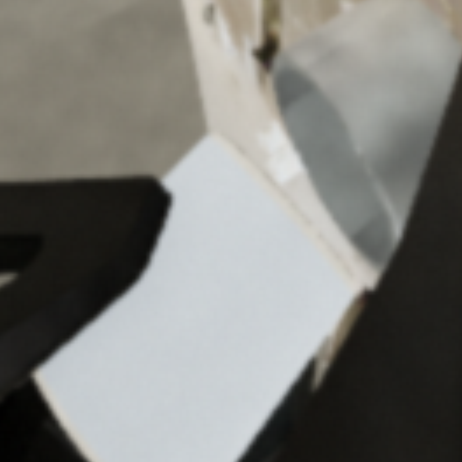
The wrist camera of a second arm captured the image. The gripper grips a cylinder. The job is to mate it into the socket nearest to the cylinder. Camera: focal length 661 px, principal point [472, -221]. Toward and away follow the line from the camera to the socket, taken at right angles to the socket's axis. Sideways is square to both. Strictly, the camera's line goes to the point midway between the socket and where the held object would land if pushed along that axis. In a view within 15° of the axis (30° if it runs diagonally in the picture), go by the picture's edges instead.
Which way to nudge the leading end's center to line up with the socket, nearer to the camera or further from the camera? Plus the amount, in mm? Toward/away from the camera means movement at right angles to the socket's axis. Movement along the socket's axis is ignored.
Hard to tell from this view: probably between 11 mm nearer and 1 mm nearer. A closer look or another angle would help.

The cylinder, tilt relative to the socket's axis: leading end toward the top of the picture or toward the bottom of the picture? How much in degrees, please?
up, 13.8 degrees

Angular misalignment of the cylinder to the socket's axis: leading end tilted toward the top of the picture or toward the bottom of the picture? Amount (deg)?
up, 13.8 degrees
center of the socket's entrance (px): [329, 162]
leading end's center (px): [284, 205]
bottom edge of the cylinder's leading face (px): [358, 287]
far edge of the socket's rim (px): [310, 177]
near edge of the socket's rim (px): [353, 144]
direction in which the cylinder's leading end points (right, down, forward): [0.60, -0.53, 0.59]
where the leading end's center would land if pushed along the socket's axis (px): [327, 172]
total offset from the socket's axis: 5 mm
